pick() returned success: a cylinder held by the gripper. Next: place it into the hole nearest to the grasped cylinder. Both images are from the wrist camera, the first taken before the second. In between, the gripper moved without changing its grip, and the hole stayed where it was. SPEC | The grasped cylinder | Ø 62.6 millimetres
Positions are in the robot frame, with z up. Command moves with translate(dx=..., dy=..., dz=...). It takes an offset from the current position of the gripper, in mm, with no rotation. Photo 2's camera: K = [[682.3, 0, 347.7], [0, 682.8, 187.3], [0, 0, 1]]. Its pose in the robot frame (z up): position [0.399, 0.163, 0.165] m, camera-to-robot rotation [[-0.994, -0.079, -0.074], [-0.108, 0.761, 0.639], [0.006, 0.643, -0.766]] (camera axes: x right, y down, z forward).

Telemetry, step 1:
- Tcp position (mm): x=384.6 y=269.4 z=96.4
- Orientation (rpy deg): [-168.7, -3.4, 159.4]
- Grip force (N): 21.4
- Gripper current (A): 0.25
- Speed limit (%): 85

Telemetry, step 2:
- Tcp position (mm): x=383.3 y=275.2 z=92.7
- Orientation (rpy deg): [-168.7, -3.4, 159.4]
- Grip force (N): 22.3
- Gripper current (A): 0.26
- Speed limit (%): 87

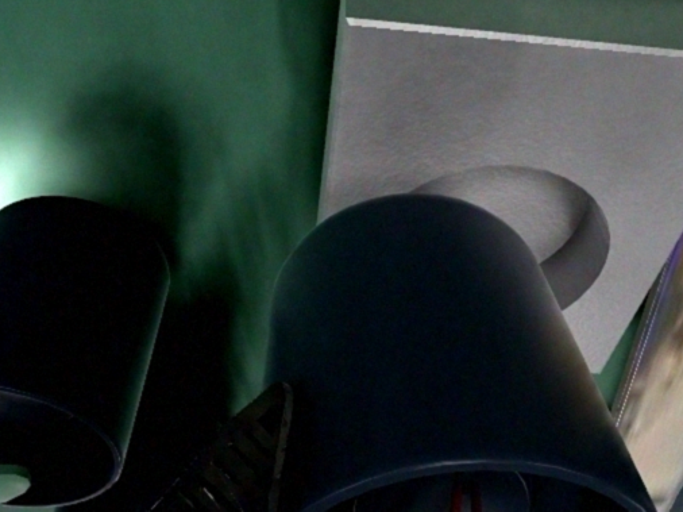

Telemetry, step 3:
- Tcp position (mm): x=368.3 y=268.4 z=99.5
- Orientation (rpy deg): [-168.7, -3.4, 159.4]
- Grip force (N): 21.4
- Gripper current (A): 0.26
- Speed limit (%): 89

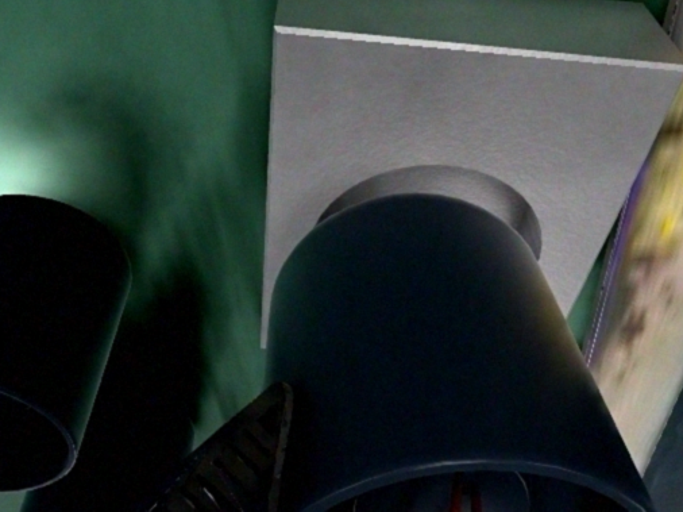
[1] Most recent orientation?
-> [-168.7, -3.4, 159.4]
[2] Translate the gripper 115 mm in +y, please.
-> translate(dx=0.0, dy=115.0, dz=0.0)
